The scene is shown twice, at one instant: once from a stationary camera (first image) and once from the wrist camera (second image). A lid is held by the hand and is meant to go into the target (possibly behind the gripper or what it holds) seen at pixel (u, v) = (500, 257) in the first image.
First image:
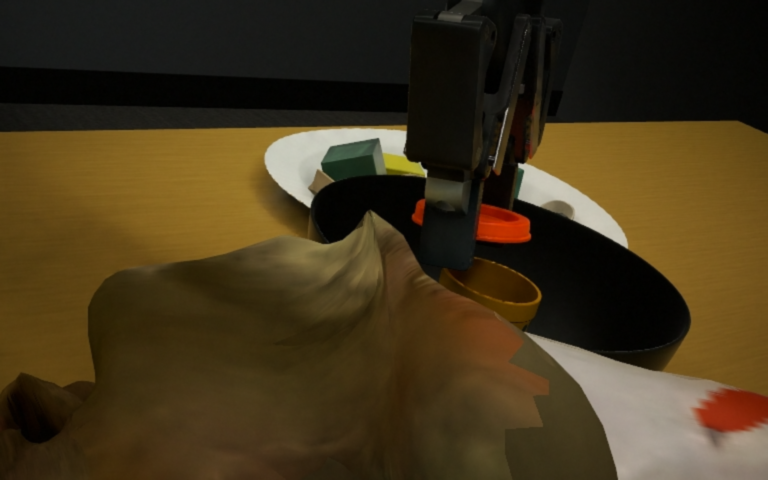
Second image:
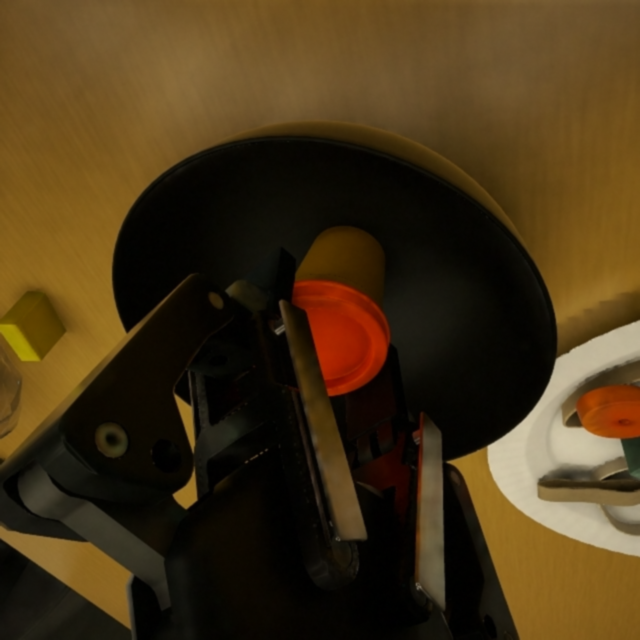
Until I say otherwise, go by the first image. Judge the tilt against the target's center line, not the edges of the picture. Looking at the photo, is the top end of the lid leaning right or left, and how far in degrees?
Left, 6°
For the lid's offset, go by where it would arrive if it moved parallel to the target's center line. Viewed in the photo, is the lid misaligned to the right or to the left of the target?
Left
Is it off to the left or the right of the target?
left
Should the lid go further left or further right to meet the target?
right
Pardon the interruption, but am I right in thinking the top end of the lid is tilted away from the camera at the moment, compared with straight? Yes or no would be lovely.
Yes
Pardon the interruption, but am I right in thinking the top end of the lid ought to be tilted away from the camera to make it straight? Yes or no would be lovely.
No
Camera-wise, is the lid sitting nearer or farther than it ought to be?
nearer
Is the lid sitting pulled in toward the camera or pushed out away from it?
Pulled in toward the camera, 10 mm.
